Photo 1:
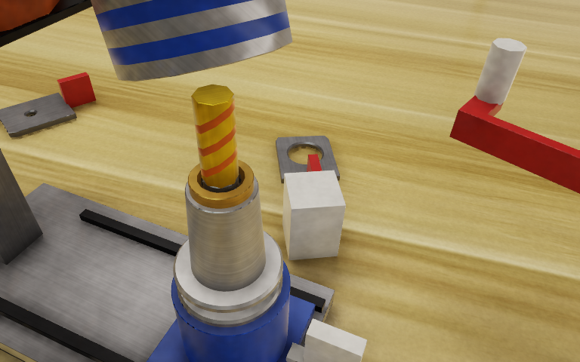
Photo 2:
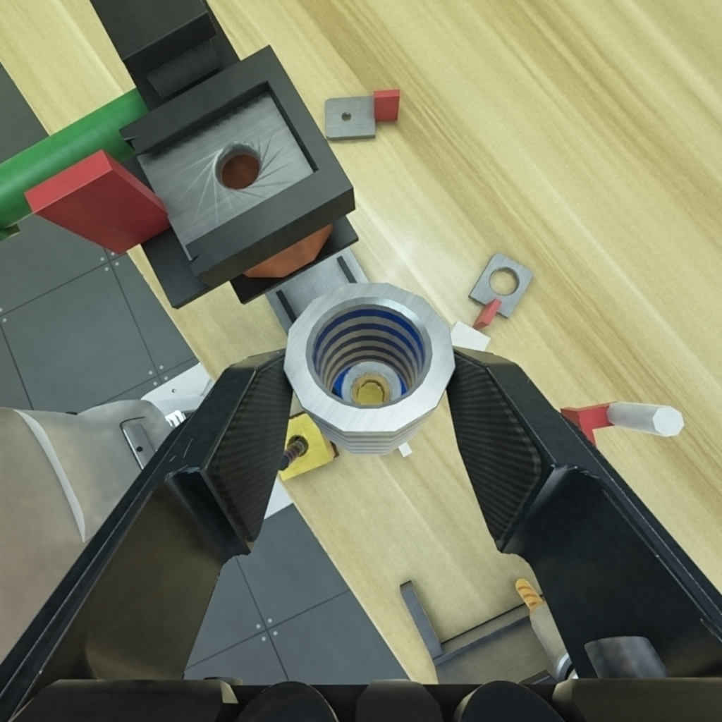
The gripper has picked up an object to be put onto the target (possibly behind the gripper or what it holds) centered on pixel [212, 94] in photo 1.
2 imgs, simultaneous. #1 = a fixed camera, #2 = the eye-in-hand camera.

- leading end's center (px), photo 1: [207, 58]
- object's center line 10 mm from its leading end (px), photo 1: [197, 20]
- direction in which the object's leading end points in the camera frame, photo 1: [0.19, 0.90, 0.39]
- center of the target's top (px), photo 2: [370, 396]
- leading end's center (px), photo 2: [369, 397]
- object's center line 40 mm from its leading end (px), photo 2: [368, 354]
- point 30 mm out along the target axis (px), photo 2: [369, 401]
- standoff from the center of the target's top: 10.9 mm
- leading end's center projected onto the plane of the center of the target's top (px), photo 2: [369, 395]
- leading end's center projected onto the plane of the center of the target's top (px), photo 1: [210, 94]
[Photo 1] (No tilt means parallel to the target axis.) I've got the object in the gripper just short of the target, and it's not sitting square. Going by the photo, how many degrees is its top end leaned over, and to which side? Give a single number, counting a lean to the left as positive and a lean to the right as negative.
9°
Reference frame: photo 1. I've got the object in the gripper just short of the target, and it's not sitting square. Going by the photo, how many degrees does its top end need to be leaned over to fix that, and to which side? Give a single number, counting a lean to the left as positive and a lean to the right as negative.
-9°
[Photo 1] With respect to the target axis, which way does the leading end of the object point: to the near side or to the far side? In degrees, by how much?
near side, 20 degrees
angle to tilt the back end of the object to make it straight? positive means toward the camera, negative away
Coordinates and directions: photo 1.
+20°
